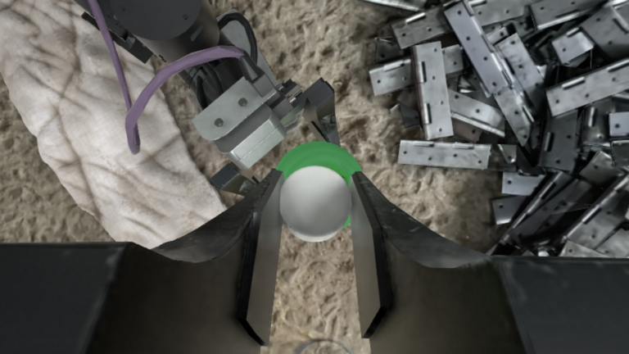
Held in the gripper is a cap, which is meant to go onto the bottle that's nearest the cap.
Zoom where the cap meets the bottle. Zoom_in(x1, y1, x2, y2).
zoom_in(240, 140, 370, 270)
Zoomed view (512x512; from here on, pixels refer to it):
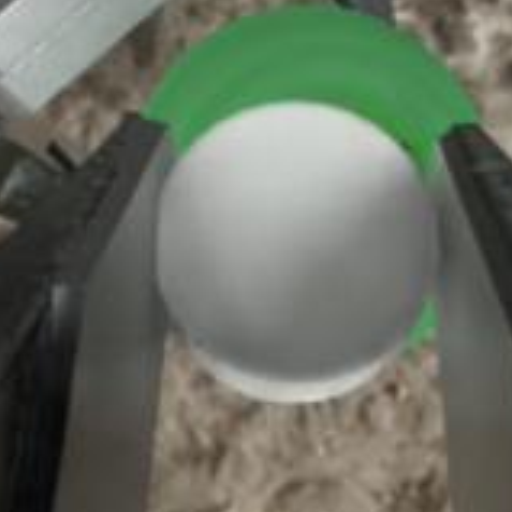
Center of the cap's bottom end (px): (293, 269)
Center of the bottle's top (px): (344, 198)
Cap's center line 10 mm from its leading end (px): (295, 247)
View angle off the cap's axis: 13 deg
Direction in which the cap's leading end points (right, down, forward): [-0.02, 0.32, 0.95]
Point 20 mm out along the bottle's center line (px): (356, 201)

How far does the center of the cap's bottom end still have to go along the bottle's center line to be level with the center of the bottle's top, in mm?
Unclear when looking along the axis: probably 3 to 20 mm. A side view would help.
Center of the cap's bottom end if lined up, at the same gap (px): (348, 199)
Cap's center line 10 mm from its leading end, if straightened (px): (295, 276)
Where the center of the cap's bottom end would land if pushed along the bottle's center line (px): (291, 265)

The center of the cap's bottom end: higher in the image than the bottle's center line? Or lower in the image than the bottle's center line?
Lower

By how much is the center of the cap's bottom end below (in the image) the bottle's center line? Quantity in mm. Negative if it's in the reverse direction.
+8.0

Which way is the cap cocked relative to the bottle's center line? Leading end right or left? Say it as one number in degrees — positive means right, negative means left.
0

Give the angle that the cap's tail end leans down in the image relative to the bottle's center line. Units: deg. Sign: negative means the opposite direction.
-17

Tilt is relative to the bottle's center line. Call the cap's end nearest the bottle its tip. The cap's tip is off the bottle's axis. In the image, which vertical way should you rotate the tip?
Up
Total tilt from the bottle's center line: 17 deg
